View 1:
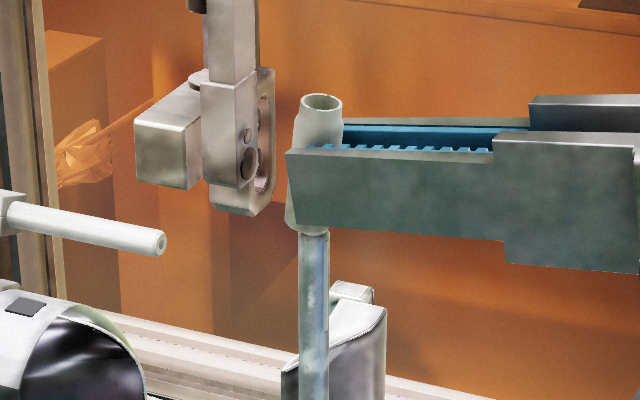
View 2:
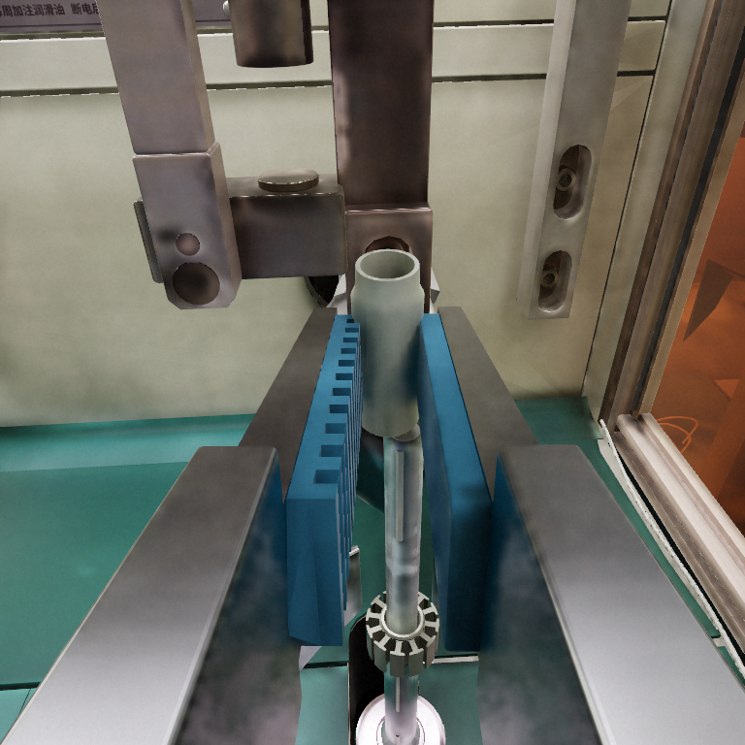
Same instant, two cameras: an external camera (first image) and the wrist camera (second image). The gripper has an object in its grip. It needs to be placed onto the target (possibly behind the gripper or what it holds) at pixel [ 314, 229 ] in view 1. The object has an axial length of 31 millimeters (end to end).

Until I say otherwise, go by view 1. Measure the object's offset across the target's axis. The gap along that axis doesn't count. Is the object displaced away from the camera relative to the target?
No

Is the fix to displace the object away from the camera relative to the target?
Yes

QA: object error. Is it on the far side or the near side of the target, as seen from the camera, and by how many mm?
Near side, 3 mm

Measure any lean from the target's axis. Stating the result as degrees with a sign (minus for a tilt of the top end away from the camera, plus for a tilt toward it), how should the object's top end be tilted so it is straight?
-3°

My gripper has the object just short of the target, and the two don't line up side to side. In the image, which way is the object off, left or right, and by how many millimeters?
Left, 1 mm

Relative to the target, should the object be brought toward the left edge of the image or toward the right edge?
It should be brought toward the right edge.

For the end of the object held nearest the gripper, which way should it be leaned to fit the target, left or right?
left

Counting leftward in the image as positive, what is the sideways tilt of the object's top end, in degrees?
-6°

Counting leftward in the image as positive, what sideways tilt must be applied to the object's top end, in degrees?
6°
